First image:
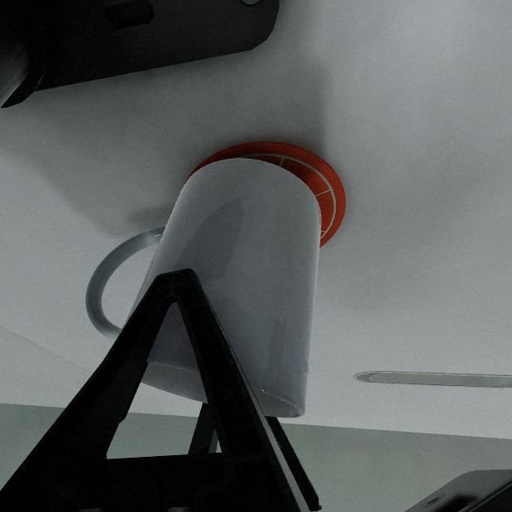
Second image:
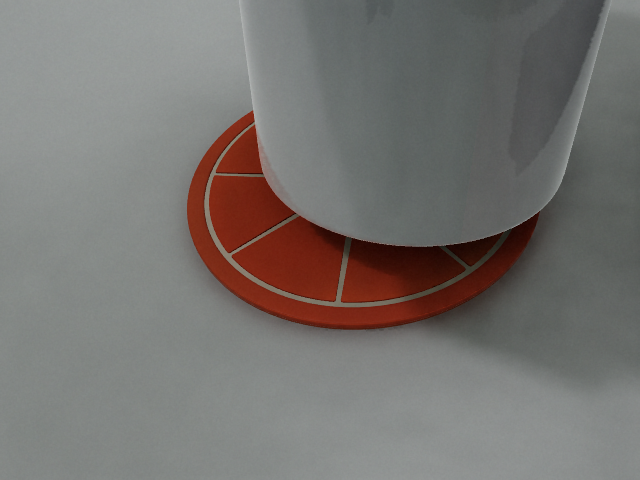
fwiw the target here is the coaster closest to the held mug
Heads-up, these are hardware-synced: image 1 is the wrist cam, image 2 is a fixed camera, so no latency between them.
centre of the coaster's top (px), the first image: (258, 219)

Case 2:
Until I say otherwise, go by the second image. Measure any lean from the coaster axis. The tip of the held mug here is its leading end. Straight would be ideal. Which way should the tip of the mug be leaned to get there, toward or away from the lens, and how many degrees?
Away from the lens, 8°

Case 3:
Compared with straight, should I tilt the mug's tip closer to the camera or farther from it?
Farther from the camera.
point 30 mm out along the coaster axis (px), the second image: (351, 89)
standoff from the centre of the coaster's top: 10.0 mm

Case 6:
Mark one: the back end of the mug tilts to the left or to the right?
right

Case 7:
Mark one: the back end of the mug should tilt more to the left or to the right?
left
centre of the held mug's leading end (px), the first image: (248, 216)
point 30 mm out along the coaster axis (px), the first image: (257, 259)
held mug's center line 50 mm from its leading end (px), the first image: (228, 294)
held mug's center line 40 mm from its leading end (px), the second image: (417, 4)
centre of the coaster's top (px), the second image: (358, 177)
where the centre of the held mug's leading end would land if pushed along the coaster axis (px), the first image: (248, 204)

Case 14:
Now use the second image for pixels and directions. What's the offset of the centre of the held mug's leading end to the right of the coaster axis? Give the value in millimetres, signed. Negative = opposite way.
13.8

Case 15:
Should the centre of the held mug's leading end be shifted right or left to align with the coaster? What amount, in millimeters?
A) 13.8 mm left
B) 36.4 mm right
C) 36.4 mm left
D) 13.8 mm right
A
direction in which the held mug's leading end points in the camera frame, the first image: [0.24, -0.86, 0.45]
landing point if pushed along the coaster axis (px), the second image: (408, 182)
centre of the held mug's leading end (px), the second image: (408, 155)

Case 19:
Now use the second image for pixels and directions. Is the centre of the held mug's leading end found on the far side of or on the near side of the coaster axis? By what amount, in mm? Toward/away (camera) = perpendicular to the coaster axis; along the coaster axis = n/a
near side, 3.0 mm

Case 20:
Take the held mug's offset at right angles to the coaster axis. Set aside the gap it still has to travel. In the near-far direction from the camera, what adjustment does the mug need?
Move it farther from the camera.

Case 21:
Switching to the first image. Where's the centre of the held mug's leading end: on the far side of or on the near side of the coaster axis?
near side

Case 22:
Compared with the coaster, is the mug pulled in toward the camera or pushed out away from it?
Pulled in

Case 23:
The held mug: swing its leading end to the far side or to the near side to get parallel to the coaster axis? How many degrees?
far side, 2 degrees

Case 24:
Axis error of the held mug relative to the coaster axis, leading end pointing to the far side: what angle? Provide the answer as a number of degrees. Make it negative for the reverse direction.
-2
